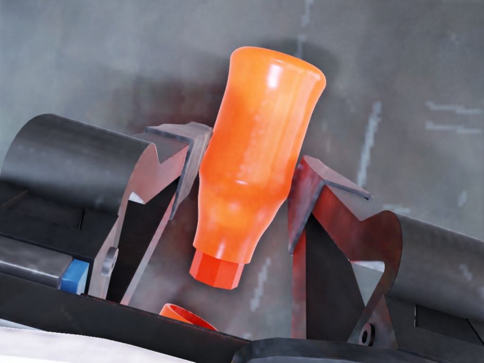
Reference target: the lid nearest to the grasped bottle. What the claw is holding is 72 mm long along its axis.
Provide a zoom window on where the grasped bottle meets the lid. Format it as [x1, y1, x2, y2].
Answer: [80, 63, 380, 363]
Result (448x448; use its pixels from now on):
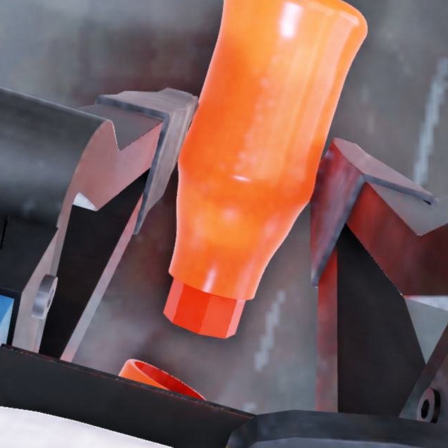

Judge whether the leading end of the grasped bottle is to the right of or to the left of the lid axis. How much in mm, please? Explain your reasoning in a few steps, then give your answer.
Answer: Leading end at (199, 323), lid at (170, 382)
Gap along the axis ≈ 13.3 mm
Pushed straight in, it lands at (167, 379)
Its miss has a component of 3.9 px left
Scale that way ≈ 4.79 px/mm
Offset = 3.9 / 4.79 = 0.8 mm
Answer: left, 0.8 mm

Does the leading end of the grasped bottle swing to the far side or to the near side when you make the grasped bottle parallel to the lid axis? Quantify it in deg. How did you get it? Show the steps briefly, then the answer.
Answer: If it were straight, the grasped bottle would be seen about 86° from end-on
It's seen about 75° from end-on
Its tail end leans 86 - 75 = 11° to the near side, so its leading end points to the far side
Answer: near side, 11°

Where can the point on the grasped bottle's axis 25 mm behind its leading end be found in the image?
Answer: (234, 211)

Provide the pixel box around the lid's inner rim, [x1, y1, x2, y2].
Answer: [134, 361, 206, 404]

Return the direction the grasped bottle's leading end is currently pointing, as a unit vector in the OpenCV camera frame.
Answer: [-0.30, 0.95, 0.07]

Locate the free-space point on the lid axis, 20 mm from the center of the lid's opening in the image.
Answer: (218, 297)

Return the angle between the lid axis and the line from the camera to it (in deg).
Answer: 82°

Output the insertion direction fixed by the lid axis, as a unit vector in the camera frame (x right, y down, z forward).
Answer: [-0.49, 0.86, -0.13]

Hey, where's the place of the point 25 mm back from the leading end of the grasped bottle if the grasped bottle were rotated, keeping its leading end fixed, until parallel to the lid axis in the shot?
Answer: (256, 221)
